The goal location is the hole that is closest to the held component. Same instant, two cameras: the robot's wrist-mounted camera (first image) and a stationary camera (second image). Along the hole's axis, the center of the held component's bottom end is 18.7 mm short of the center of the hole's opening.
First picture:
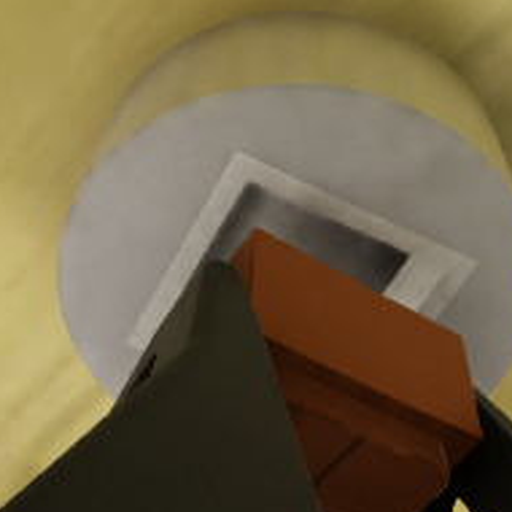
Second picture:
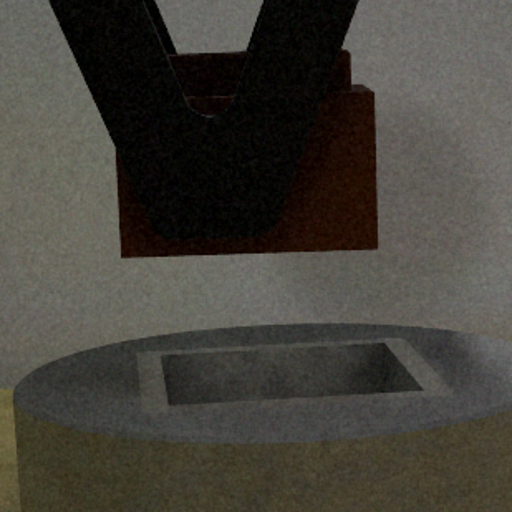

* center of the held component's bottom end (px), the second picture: [251, 238]
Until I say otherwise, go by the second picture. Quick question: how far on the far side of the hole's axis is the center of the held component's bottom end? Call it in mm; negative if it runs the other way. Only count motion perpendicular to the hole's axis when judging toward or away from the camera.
-2.5
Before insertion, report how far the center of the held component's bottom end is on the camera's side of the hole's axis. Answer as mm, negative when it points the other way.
2.5
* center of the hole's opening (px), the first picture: [296, 307]
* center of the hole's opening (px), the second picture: [284, 371]
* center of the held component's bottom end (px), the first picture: [293, 365]
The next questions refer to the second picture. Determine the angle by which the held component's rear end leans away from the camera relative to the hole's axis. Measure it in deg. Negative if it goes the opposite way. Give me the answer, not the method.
0.9
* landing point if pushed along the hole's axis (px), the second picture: [257, 376]
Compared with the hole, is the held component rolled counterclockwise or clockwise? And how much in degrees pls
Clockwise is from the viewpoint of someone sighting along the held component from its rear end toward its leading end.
clockwise, 5.7 degrees
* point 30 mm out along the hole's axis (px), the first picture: [293, 448]
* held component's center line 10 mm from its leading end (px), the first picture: [293, 417]
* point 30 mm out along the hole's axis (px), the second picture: [276, 150]
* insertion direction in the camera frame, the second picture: [0.04, 0.98, 0.21]
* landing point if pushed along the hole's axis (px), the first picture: [295, 283]
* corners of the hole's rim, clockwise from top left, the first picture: [247, 179], [447, 270], [338, 413], [153, 338]
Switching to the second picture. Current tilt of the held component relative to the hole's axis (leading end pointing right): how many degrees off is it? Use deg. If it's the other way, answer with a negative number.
-0.2
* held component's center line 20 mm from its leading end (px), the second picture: [246, 85]
